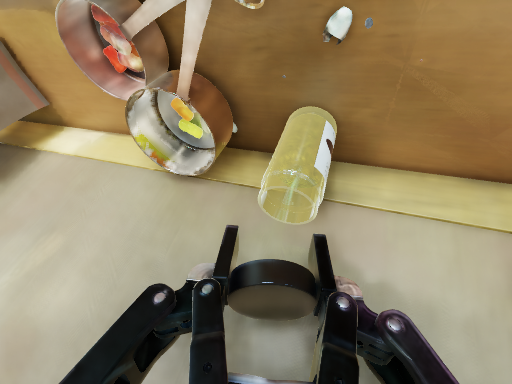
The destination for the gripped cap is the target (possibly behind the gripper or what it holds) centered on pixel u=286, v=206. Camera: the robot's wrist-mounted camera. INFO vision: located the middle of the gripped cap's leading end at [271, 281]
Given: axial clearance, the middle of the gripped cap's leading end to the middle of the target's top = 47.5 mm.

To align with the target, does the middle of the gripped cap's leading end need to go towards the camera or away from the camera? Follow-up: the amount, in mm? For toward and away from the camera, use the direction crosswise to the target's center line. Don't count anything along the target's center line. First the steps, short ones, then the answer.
Leading end at [271, 281], target at [286, 206]
Gap along the axis ≈ 47.5 mm
Pushed straight on, it lands at [292, 209]
Its miss has a component of 1.2 px away from the camera
Scale that way ≈ 0.92 px/mm
Offset = 1.2 / 0.92 = 1.3 mm
=> Towards, 1.3 mm

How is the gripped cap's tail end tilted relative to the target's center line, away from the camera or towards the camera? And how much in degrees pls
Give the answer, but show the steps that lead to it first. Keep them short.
Leading end at [271, 281]
10 mm back along its center line: [271, 300]
If it were straight, that would be at [266, 300]
The difference has a component of 0.8 px towards the camera
At about 0.57 px/mm, that's 0.8 / 0.57 = 1.4 mm
Its tail end leans asin(1.4 / 10) = 8° that way, so its leading end points away from the camera
=> Towards, 8 degrees
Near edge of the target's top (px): [291, 187]
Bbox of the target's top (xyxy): [257, 185, 317, 224]
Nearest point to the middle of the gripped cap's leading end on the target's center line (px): [263, 277]
